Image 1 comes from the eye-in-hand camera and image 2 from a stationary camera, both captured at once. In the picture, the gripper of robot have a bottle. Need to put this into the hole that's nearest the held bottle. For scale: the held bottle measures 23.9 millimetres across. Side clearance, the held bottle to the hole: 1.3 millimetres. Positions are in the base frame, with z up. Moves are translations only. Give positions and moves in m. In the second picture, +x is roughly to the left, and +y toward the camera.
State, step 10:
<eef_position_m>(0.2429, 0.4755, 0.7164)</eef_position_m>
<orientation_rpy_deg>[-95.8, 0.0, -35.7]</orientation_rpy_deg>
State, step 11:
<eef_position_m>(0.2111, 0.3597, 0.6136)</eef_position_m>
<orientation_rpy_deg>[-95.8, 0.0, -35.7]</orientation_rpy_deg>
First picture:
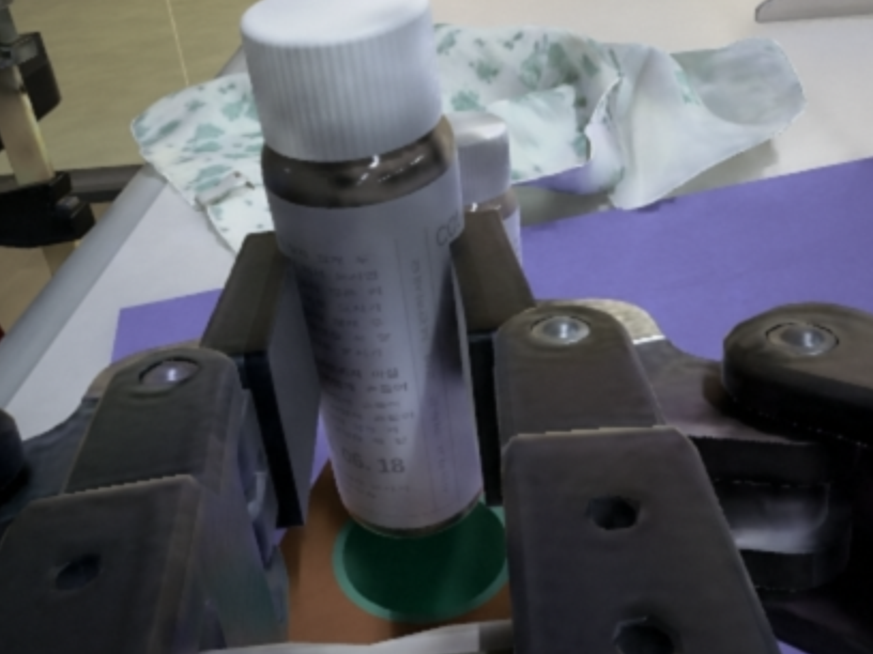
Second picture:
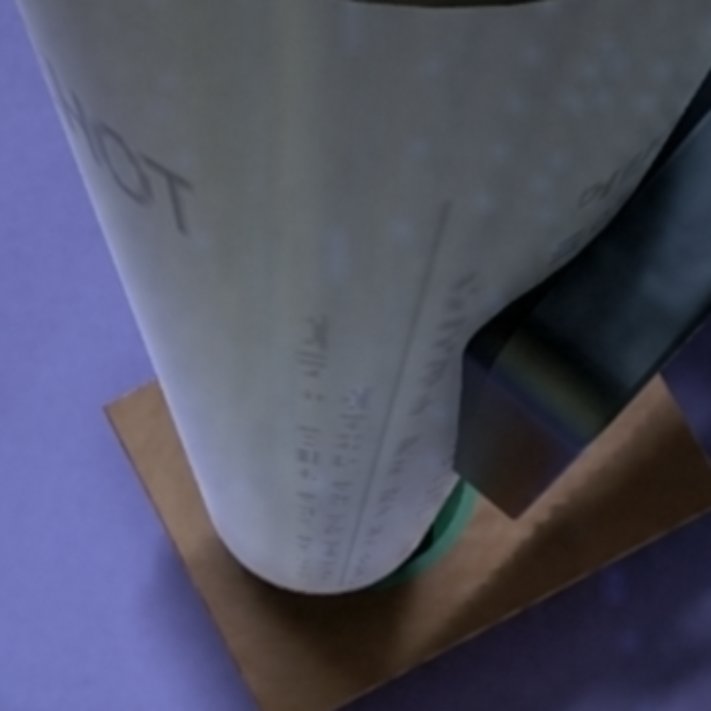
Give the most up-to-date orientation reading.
[-95.8, 0.0, -35.7]
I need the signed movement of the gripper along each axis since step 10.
(-0.0318, -0.1158, -0.1028)
